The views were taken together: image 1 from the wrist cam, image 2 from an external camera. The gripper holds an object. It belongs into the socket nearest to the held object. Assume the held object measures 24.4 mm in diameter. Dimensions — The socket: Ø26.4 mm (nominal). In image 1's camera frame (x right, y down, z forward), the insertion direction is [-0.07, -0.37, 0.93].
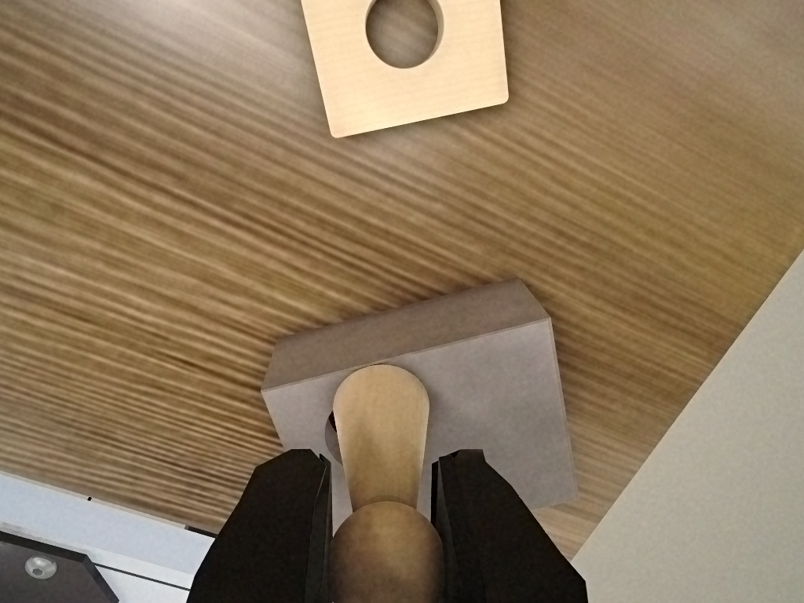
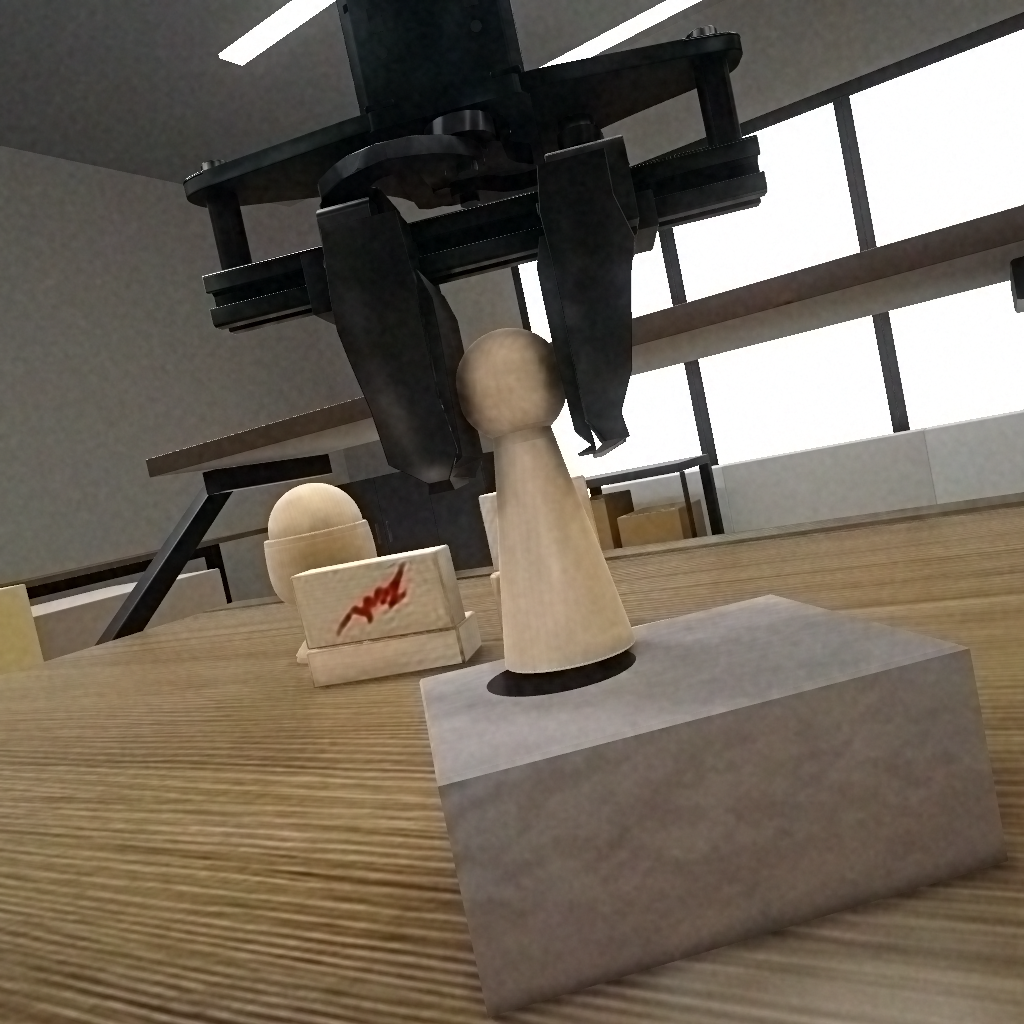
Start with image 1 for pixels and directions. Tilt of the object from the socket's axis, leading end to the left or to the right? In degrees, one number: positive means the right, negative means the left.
1

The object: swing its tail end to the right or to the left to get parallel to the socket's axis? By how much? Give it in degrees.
1° right

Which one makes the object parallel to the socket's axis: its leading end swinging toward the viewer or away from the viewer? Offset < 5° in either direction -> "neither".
neither

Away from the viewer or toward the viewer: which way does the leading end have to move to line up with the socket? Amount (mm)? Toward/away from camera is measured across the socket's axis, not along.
9 mm away

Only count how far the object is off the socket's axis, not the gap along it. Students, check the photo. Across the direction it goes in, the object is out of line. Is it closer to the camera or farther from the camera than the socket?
Closer
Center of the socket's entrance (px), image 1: (375, 433)
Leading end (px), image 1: (381, 406)
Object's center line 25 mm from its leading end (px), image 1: (383, 470)
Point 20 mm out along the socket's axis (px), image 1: (377, 485)
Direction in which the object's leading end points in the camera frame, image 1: [-0.05, -0.36, 0.93]
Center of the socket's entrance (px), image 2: (560, 671)
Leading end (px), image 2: (570, 653)
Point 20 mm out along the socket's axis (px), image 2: (537, 559)
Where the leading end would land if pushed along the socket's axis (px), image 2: (571, 657)
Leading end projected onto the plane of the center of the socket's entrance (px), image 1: (381, 405)

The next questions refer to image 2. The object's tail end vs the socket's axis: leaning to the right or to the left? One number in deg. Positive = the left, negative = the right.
1
